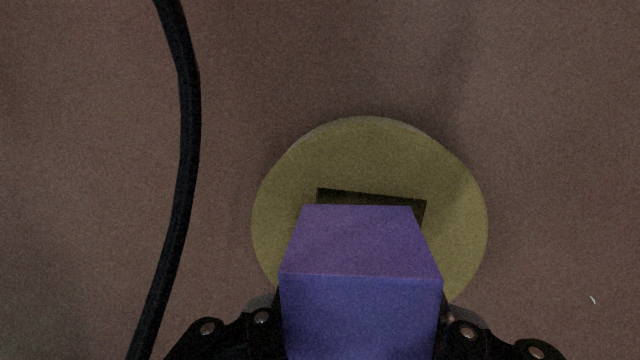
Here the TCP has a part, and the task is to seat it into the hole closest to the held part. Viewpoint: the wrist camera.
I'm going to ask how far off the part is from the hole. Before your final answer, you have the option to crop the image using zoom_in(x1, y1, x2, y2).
zoom_in(250, 110, 500, 360)
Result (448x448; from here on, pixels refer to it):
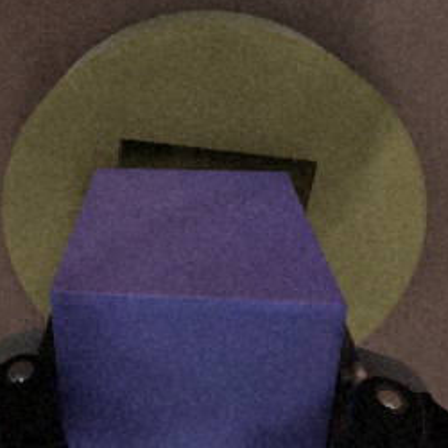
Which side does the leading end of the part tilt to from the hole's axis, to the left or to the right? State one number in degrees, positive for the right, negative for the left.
0
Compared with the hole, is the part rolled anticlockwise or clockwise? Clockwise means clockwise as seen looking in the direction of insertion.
anticlockwise
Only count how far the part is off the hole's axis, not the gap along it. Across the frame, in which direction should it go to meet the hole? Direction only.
right
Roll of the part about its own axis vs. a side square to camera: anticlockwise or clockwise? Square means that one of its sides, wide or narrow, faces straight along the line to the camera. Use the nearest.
clockwise
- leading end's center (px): (188, 250)
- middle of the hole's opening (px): (203, 235)
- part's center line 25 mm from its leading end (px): (189, 300)
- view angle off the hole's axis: 33°
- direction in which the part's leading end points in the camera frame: [0.11, -0.35, 0.93]
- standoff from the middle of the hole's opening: 9 mm
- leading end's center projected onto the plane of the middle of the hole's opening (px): (187, 236)
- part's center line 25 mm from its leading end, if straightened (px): (189, 300)
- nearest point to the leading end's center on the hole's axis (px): (204, 250)
